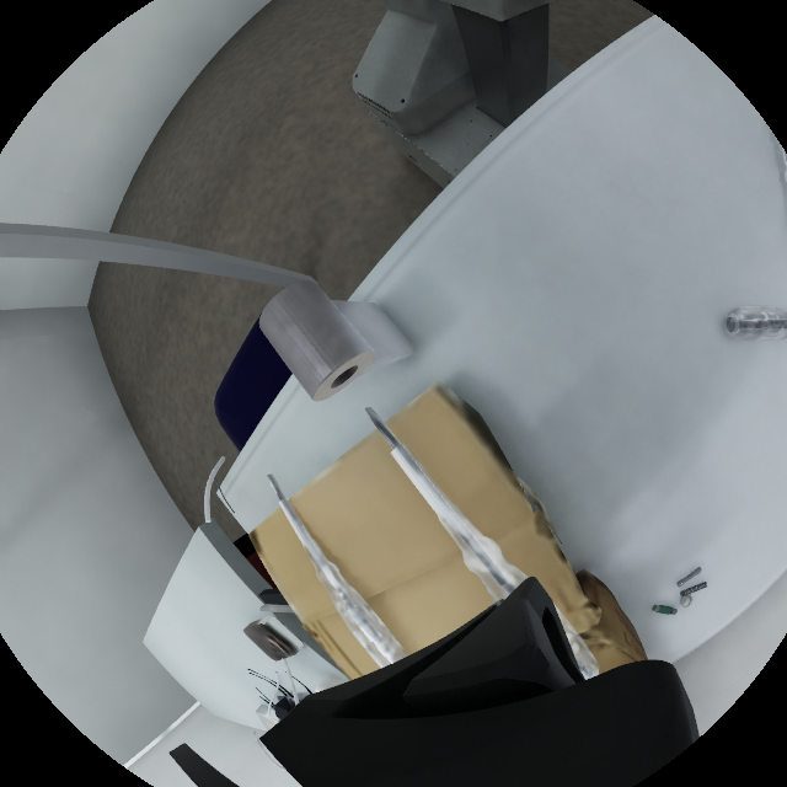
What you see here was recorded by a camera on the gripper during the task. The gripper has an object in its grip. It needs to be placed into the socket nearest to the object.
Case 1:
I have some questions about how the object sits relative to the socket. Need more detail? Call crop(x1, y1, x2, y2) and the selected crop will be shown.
crop(280, 330, 420, 470)
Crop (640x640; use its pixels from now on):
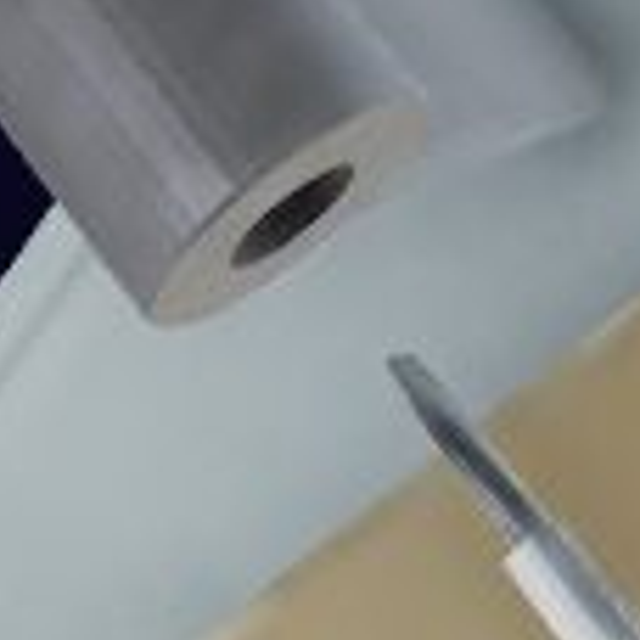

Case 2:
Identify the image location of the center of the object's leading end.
[399, 358]

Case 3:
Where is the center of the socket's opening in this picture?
[293, 216]

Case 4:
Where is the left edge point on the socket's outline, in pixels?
[231, 266]

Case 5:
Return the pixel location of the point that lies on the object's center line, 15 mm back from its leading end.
[520, 518]

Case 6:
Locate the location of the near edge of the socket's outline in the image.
[280, 200]

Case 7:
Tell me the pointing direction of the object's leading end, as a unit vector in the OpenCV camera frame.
[-0.60, -0.77, 0.23]

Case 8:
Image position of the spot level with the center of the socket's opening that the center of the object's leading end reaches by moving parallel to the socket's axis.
[287, 220]

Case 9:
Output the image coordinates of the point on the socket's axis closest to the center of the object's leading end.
[404, 354]
